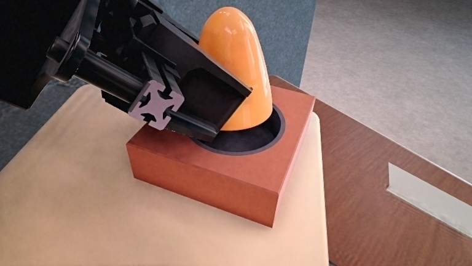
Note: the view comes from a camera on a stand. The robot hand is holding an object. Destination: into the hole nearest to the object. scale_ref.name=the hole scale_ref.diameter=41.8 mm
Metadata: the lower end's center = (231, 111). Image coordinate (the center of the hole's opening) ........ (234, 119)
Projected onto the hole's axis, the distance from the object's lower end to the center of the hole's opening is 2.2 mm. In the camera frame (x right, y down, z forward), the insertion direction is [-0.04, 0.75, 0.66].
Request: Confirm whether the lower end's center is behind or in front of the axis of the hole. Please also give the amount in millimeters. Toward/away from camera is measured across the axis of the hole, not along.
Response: 2.6 mm behind
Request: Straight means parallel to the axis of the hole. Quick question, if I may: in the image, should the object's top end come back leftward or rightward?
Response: It should come back 4° rightward.
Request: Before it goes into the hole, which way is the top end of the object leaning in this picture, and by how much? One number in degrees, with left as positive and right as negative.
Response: 4°
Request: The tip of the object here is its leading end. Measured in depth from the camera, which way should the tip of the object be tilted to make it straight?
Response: Away from the camera
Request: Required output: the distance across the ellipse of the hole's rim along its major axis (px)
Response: 93
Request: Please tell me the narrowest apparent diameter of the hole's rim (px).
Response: 59
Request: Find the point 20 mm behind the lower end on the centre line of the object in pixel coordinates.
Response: (229, 70)
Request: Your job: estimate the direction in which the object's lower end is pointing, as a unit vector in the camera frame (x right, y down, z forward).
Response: [0.02, 0.84, 0.55]
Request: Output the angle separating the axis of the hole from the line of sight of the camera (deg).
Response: 51
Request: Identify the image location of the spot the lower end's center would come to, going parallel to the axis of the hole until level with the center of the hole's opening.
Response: (231, 115)
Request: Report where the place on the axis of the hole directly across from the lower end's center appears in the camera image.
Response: (234, 115)
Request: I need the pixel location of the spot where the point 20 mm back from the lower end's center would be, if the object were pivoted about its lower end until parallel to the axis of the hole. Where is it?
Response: (232, 73)
